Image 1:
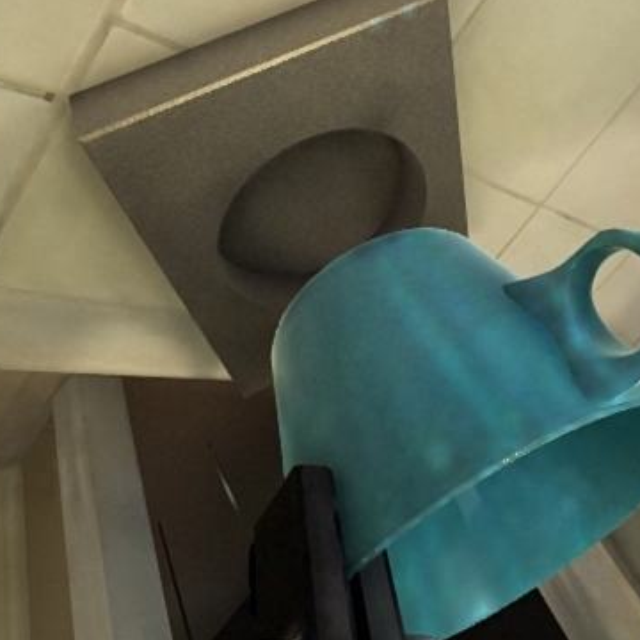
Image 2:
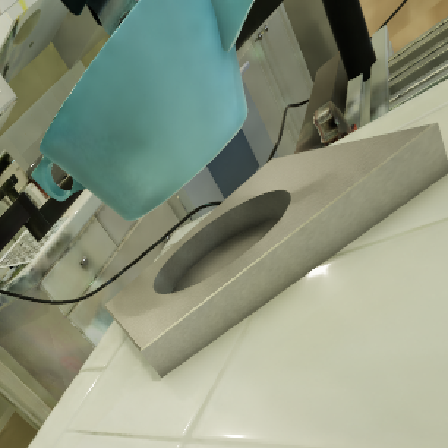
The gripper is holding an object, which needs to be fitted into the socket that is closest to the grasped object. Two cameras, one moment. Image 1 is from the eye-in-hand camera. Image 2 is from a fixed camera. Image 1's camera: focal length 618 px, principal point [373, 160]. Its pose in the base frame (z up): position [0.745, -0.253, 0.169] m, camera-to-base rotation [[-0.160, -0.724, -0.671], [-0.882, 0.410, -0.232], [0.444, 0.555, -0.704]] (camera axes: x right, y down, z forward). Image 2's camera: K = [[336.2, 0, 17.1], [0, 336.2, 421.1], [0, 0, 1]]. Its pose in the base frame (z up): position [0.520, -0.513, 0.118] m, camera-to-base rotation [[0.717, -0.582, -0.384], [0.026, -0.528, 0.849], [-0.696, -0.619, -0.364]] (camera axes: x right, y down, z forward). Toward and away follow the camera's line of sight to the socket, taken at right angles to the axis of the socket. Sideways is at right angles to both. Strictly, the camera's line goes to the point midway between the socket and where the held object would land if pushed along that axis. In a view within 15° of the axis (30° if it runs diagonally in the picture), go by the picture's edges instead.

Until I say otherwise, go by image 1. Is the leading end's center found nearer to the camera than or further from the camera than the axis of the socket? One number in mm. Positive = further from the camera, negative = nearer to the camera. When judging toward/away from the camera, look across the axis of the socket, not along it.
-4.8

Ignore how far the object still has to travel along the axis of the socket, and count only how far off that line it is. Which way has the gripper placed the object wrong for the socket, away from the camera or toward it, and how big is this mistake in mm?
Toward the camera, 4.8 mm.

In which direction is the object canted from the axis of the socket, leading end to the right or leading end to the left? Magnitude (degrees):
1.5° right

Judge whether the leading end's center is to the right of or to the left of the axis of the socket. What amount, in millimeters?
0.3 mm left
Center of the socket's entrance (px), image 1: [330, 226]
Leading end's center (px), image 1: [384, 315]
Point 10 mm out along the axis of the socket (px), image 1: [342, 245]
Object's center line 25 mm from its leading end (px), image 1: [427, 387]
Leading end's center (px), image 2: [181, 174]
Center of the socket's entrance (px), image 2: [213, 245]
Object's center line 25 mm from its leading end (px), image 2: [157, 132]
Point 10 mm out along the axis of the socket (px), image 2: [204, 231]
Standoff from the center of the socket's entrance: 44.0 mm
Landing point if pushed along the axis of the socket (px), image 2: [219, 238]
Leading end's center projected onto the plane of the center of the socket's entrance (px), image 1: [324, 218]
